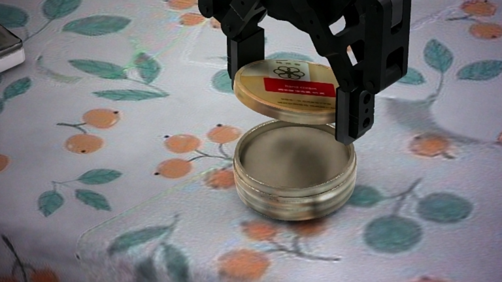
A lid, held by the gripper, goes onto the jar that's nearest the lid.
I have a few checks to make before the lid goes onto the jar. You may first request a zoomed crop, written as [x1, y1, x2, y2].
[160, 0, 420, 260]
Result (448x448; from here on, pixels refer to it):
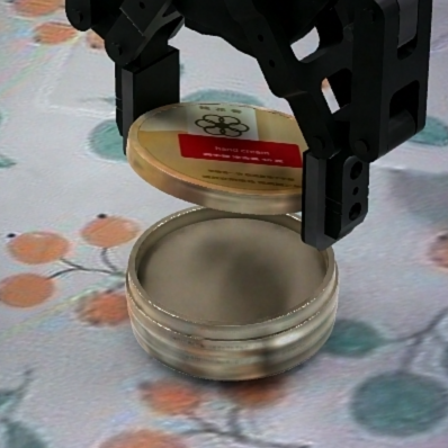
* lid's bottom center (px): (235, 165)
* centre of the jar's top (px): (231, 261)
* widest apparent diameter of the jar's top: 207 px
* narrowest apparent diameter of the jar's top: 124 px
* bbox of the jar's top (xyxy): [128, 200, 334, 325]
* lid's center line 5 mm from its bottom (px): (238, 152)
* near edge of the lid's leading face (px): (240, 213)
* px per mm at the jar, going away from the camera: 1.7
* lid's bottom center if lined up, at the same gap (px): (228, 162)
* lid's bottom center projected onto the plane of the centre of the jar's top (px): (238, 264)
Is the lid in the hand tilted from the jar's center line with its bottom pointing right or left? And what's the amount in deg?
9 degrees left
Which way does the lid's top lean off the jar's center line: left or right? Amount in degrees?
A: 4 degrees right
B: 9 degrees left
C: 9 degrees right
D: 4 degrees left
C
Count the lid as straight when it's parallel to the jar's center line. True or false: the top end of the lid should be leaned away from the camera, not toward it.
False
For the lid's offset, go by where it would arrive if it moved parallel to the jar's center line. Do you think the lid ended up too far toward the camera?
Yes
